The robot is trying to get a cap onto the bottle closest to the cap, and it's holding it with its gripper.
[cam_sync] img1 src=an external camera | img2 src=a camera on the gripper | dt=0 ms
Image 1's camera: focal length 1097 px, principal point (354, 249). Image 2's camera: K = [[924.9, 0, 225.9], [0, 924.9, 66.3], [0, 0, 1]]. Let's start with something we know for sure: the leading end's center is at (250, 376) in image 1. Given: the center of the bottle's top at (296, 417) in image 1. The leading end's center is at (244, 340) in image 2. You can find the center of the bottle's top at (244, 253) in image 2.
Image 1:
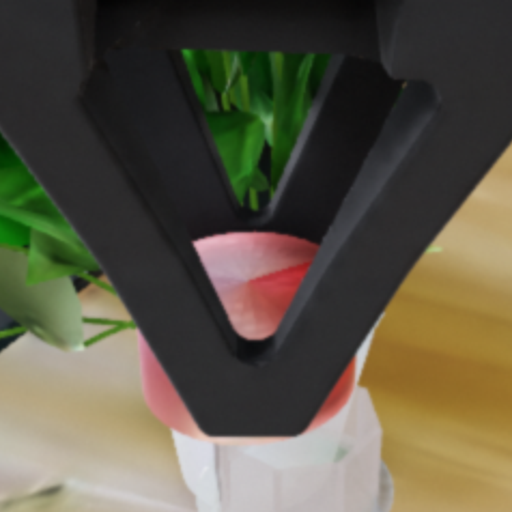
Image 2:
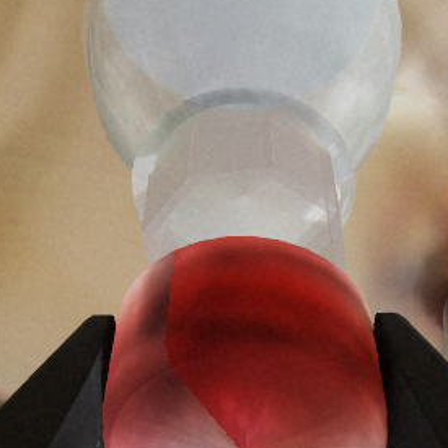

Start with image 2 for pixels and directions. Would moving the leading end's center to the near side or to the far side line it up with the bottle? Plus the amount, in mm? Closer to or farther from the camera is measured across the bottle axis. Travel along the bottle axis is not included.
7.1 mm to the near side

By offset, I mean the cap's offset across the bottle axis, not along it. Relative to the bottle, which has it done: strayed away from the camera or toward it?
away
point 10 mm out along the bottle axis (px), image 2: (245, 306)
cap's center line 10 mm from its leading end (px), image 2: (245, 403)
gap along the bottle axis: 8.1 mm
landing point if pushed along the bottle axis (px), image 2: (243, 296)
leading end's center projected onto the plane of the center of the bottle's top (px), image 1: (250, 417)
